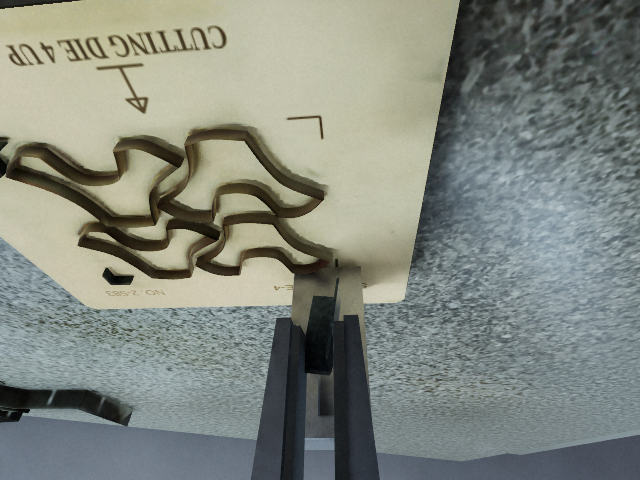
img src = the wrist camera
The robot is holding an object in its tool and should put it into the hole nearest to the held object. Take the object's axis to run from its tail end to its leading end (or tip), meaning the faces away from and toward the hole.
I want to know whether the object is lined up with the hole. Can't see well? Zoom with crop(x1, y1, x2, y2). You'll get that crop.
crop(190, 220, 440, 470)
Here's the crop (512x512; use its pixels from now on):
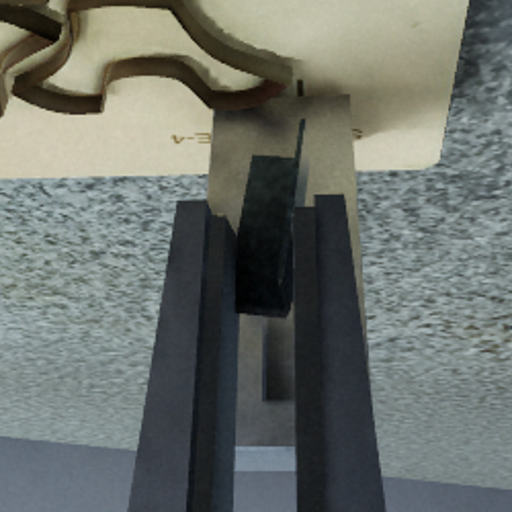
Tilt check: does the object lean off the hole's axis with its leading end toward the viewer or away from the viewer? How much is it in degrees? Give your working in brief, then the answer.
If it were straight, the object would be seen about 25° from end-on
It's seen about 26° from end-on
Its tail end leans 26 - 25 = 1° away from the viewer, so its leading end points toward the viewer
Answer: 1° toward
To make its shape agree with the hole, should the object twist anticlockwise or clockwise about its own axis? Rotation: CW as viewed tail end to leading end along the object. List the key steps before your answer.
Across its leading end, its midline runs from [239, 229] to [301, 234]
Matched to the hole, that would run from [238, 233] to [302, 230]
So it's rolled about 8° clockwise
Answer: anticlockwise
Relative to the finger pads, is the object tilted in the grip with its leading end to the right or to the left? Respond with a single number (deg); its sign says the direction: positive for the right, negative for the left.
1
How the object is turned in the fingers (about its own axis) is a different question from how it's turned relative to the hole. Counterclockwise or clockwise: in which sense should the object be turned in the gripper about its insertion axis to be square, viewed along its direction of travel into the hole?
Counterclockwise
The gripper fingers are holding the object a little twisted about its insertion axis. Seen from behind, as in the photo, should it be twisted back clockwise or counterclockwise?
Counterclockwise
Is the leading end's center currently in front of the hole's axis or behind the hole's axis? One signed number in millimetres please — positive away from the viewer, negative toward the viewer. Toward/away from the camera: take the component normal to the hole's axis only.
-3.8
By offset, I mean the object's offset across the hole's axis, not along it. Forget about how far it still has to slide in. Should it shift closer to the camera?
No
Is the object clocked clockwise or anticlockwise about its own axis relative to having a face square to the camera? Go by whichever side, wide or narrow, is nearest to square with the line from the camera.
clockwise
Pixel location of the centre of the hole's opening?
[293, 328]
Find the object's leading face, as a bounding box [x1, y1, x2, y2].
[223, 157, 311, 320]
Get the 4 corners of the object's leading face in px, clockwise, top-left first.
[252, 157], [311, 161], [290, 320], [223, 312]
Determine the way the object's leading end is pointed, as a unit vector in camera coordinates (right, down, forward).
[0.11, 0.64, 0.76]
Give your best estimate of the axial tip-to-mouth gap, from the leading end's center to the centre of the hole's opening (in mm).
54.7
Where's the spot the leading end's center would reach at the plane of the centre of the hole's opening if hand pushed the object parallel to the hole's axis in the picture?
[298, 345]
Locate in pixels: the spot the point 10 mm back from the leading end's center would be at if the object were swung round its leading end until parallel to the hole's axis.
[262, 200]
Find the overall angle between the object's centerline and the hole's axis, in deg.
1
